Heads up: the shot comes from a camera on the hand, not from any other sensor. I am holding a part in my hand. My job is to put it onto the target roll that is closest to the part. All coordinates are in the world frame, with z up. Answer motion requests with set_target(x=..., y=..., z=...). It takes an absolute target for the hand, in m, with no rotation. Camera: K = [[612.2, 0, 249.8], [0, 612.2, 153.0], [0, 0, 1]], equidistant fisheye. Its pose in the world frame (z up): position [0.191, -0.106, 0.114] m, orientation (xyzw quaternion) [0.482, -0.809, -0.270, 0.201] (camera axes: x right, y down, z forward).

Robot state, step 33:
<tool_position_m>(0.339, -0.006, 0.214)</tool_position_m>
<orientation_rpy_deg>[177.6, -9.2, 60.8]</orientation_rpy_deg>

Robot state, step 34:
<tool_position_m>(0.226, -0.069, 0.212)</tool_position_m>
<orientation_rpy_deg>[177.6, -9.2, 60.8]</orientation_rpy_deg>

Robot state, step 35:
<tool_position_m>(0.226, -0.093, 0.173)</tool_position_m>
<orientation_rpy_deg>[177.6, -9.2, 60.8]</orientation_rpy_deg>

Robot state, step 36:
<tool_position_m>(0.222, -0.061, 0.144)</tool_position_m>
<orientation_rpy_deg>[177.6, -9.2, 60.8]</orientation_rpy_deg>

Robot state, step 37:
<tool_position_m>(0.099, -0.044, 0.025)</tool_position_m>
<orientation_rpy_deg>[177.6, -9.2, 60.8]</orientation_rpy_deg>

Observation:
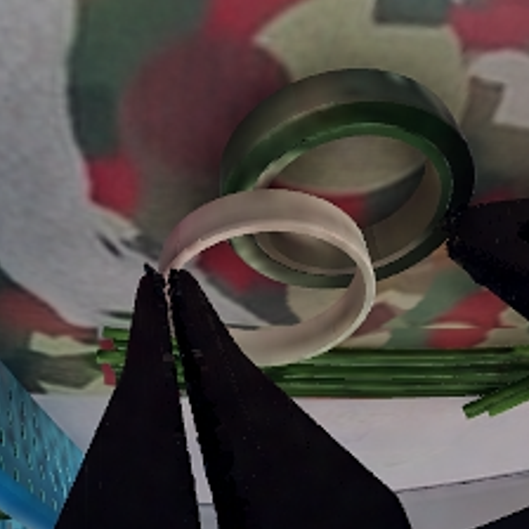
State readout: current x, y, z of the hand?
(0.099, -0.044, 0.025)
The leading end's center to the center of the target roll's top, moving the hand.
set_target(x=0.098, y=-0.068, z=0.016)
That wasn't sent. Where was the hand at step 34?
(0.226, -0.069, 0.212)
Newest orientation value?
[177.6, -9.2, 60.8]
